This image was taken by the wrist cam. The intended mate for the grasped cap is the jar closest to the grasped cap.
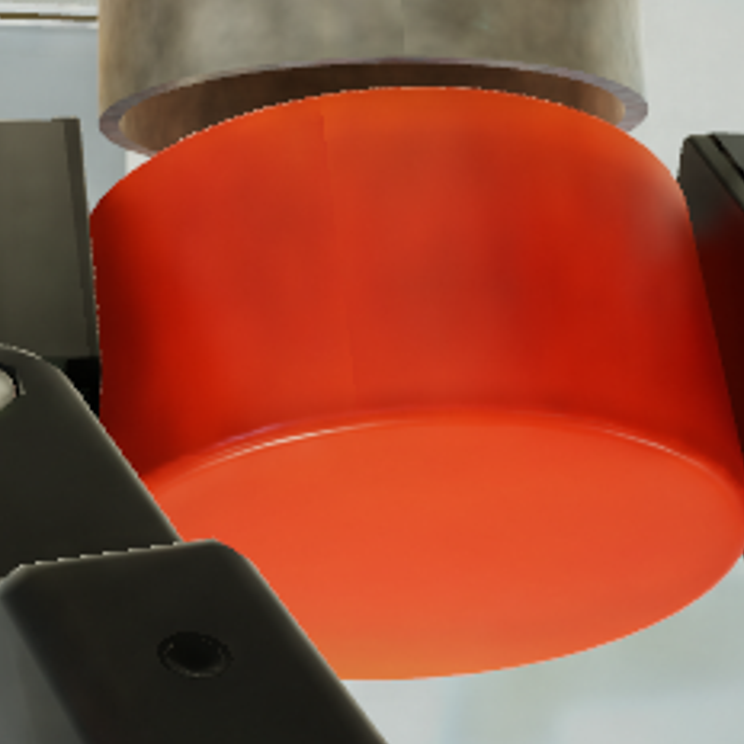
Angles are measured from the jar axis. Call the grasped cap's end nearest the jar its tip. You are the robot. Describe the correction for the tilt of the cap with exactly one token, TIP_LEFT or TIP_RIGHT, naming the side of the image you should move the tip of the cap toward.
TIP_RIGHT
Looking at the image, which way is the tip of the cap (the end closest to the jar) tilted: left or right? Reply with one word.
left
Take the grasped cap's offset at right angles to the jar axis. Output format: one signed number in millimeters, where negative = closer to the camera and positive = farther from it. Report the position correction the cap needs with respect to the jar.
-3.0
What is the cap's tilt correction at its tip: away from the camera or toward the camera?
The tip needs 21° toward the camera.
